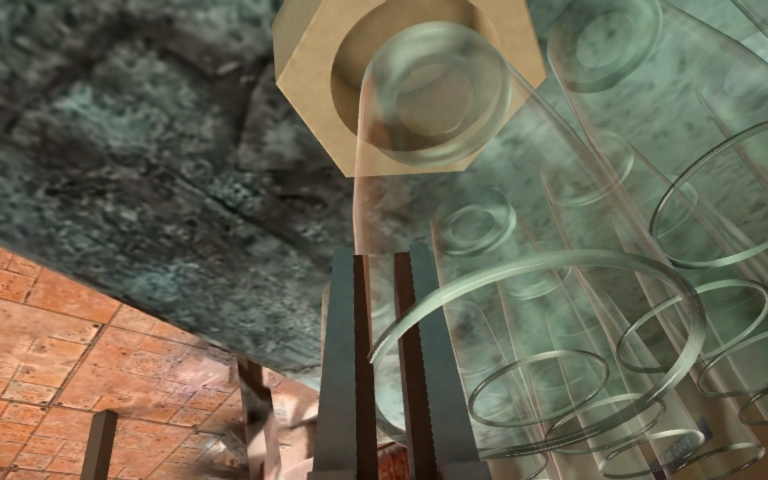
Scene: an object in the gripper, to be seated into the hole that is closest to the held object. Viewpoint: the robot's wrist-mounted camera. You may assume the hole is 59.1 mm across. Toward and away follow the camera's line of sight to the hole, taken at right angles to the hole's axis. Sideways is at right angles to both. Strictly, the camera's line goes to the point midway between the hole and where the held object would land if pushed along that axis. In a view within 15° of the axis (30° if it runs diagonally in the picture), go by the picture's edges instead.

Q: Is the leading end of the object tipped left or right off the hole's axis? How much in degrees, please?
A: 1° right
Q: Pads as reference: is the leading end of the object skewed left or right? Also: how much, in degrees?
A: 3° left
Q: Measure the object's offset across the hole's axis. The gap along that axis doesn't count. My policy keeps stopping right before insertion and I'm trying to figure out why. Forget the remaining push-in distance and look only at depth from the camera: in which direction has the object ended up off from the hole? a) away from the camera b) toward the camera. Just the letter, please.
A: b
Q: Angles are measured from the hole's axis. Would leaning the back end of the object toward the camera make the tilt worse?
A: Yes
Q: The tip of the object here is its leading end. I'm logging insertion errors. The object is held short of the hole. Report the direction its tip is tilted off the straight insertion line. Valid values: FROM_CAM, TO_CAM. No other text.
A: FROM_CAM
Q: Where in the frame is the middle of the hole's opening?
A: (417, 80)
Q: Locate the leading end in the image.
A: (431, 92)
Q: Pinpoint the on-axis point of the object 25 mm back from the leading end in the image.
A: (446, 134)
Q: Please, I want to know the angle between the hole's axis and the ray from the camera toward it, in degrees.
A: 33
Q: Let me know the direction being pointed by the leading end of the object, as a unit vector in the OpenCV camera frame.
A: [-0.11, -0.67, 0.73]
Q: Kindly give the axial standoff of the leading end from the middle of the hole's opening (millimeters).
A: 13.5
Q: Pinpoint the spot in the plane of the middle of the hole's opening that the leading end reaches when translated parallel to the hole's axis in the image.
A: (422, 70)
